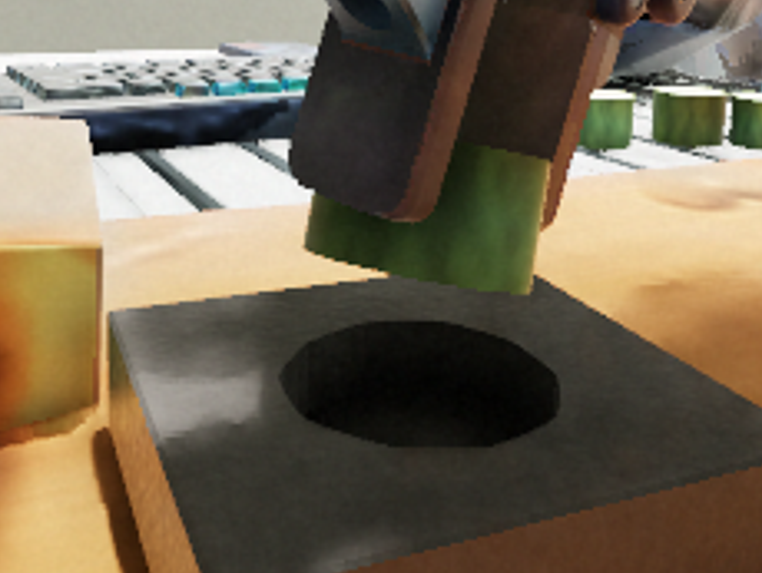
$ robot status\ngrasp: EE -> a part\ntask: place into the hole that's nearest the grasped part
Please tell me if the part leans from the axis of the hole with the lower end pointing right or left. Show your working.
Lower end at [416, 267]
10 mm back along its center line: [427, 204]
If it were straight, that would be at [419, 206]
The difference has a component of 8.6 px right
At about 6.4 px/mm, that's 8.6 / 6.4 = 1.3 mm
Its tail end leans asin(1.3 / 10) = 7° that way, so its lower end points left
Final answer: left
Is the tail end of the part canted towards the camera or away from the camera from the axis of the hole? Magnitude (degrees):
14 degrees away
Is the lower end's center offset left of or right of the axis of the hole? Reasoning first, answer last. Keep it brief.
Lower end at [416, 267], hole at [420, 375]
Gap along the axis ≈ 11.8 mm
Pushed straight in, it lands at [414, 339]
Its miss has a component of 7.3 px left
Scale that way ≈ 6.6 px/mm
Offset = 7.3 / 6.6 = 1.1 mm
Final answer: left
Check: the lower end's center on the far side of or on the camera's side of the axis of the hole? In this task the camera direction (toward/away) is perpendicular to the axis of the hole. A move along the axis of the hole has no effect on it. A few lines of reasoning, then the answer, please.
Lower end at [416, 267], hole at [420, 375]
Gap along the axis ≈ 11.8 mm
Pushed straight in, it lands at [414, 339]
Its miss has a component of 36.0 px away from the camera
Scale that way ≈ 2.87 px/mm
Offset = 36.0 / 2.87 = 12.5 mm
Final answer: far side
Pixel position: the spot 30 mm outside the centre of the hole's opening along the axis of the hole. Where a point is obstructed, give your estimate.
[427, 174]
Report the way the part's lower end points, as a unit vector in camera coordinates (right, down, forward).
[-0.18, 0.98, -0.10]
